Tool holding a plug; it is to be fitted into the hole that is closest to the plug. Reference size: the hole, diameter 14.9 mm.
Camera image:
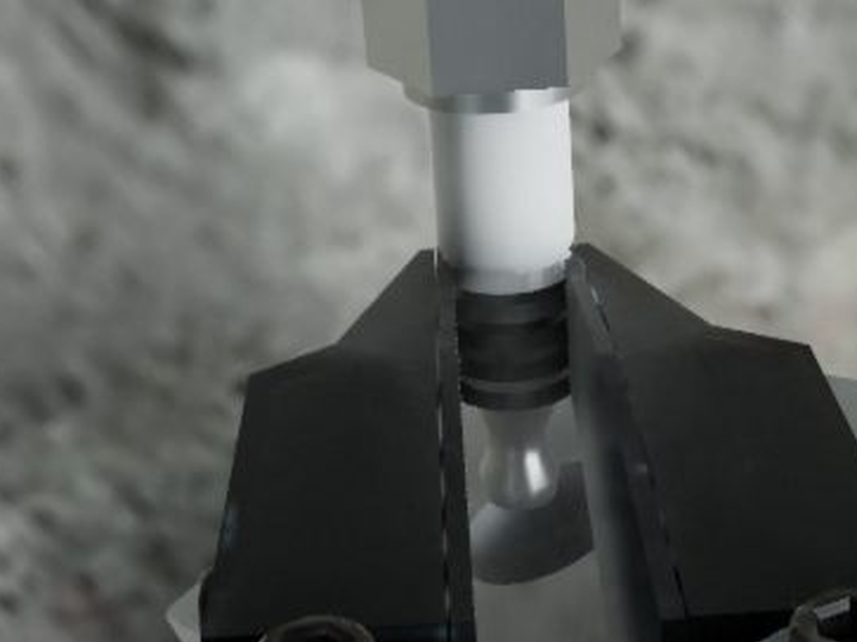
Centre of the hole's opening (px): [543, 520]
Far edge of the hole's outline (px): [521, 479]
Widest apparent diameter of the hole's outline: 187 px
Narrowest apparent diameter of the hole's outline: 98 px
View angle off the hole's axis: 59 deg
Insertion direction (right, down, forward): [0.42, 0.85, 0.31]
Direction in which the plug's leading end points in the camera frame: [0.07, 0.94, 0.33]
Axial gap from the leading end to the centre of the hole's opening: 3.6 mm
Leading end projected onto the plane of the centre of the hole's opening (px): [539, 526]
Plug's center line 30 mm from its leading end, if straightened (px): [355, 171]
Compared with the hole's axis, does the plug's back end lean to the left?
No
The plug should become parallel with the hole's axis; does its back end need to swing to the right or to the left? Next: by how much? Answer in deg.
Left, 21 deg
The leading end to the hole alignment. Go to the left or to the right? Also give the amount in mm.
Right, 0.5 mm
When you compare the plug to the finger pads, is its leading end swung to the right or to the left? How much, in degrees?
Right, 1 deg
